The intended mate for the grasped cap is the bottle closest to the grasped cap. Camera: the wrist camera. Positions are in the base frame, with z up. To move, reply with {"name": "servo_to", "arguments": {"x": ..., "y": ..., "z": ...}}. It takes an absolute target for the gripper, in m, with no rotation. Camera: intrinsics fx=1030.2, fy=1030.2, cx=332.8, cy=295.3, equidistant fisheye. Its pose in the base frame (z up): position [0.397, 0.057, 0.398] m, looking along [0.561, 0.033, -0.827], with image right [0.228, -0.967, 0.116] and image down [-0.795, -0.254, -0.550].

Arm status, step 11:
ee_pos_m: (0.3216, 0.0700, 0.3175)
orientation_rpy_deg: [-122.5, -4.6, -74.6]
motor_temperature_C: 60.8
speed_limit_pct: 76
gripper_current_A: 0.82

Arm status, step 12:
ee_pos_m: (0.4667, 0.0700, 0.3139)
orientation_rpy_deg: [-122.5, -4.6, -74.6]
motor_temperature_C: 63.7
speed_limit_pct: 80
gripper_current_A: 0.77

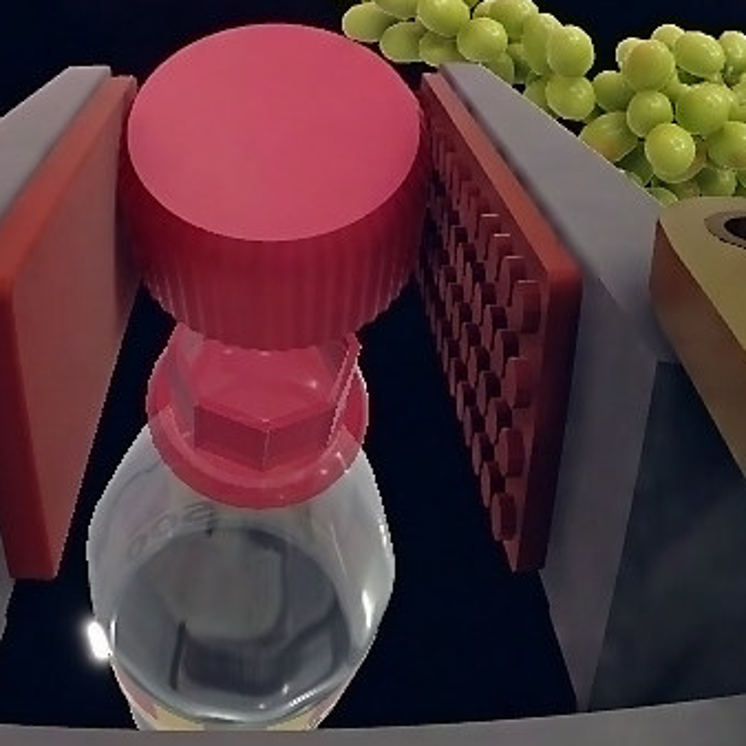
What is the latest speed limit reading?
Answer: 80%
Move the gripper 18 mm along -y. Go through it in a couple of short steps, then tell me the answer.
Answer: Now at (0.4667, 0.0700, 0.3139)
Move by (0.0000, -0.0180, 0.0000)
x: 0.4667 + 0.0000 = 0.4667
y: 0.0700 - 0.0180 = 0.0520
z: 0.3139 + 0.0000 = 0.3139
=> {"name": "servo_to", "arguments": {"x": 0.4667, "y": 0.0520, "z": 0.3139}}
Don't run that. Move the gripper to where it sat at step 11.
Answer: {"name": "servo_to", "arguments": {"x": 0.3216, "y": 0.0700, "z": 0.3175}}
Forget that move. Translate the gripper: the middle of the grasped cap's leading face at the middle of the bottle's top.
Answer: {"name": "servo_to", "arguments": {"x": 0.4695, "y": 0.0701, "z": 0.2849}}
